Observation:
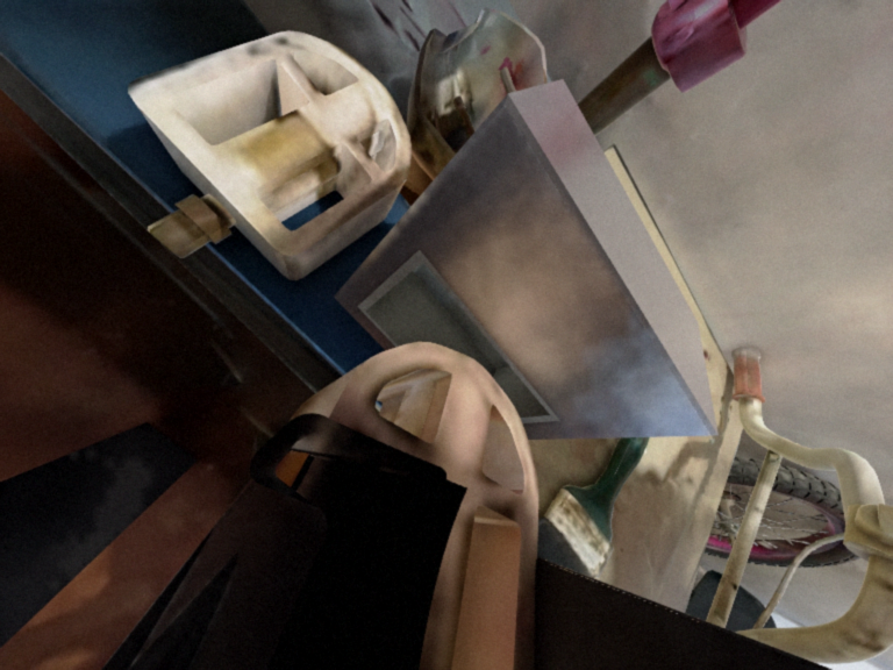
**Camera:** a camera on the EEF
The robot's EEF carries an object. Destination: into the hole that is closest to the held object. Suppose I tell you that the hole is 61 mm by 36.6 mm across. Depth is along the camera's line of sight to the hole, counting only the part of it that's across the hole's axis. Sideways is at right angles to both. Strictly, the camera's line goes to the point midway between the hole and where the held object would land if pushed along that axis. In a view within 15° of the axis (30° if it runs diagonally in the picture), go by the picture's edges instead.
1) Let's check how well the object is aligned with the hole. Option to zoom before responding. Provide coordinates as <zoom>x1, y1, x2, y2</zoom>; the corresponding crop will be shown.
<zoom>320, 180, 650, 510</zoom>
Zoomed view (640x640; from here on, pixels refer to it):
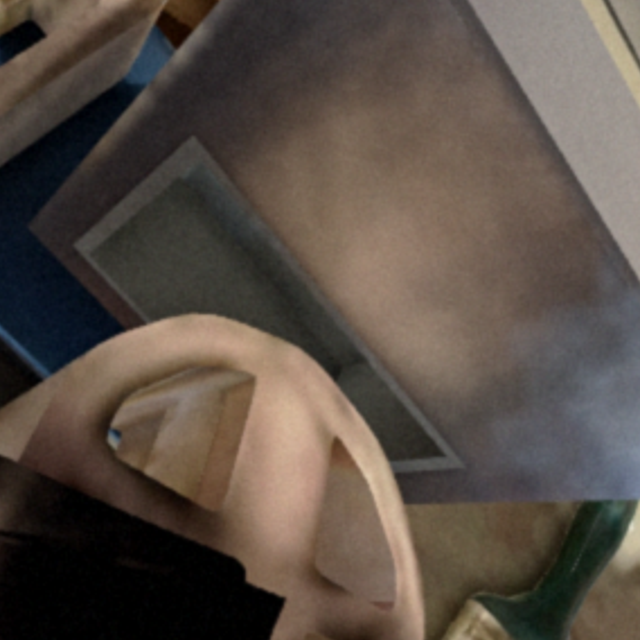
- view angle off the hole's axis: 54.0 degrees

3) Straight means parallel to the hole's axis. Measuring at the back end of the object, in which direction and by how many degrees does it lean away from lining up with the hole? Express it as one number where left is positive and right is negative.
-13.9°

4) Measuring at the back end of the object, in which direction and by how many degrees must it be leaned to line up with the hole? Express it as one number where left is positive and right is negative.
+13.9°

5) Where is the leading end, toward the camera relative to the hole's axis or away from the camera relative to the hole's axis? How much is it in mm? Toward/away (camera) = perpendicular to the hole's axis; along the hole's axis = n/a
toward, 1 mm
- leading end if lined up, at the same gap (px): [231, 388]
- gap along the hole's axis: 9 mm
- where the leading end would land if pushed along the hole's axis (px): [257, 347]
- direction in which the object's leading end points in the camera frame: [0.24, -0.73, 0.64]
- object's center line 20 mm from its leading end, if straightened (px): [163, 491]
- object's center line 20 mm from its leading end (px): [195, 507]
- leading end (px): [232, 386]
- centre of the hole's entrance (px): [257, 349]
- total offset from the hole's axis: 1 mm
